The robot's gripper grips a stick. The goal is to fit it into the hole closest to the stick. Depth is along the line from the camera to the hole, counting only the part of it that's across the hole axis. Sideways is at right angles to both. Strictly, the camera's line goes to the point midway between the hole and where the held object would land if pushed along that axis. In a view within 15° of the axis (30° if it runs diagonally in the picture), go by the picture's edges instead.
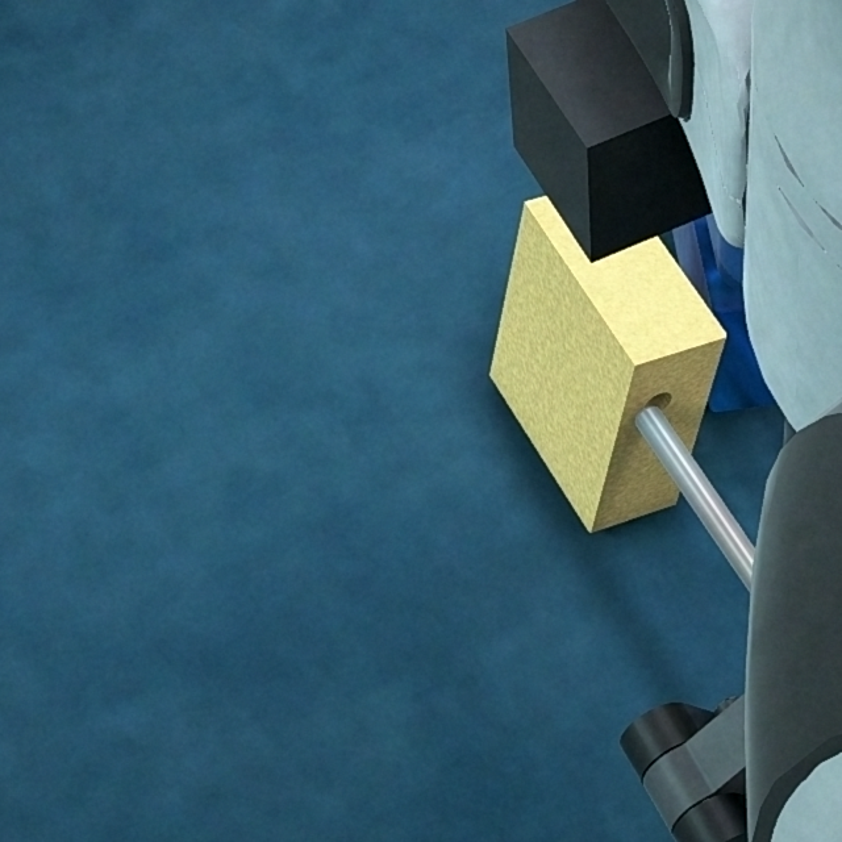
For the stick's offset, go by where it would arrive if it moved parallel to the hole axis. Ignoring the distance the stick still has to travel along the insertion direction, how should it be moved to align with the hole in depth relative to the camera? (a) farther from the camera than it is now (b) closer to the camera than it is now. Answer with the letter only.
a
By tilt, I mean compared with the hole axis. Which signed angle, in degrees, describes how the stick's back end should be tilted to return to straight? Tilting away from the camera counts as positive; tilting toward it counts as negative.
+4.2°
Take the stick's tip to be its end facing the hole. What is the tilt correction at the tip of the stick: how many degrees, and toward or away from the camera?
4.2° toward the camera
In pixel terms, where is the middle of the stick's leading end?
(646, 414)
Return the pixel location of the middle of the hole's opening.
(657, 403)
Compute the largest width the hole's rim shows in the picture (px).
32 px
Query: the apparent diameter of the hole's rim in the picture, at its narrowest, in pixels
16 px
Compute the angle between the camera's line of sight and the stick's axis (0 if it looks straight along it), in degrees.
55.8°
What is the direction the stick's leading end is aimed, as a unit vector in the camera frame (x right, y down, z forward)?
[-0.42, -0.69, 0.60]
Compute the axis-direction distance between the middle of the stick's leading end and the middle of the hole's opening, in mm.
2 mm
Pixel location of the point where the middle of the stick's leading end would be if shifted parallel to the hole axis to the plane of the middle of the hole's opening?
(641, 407)
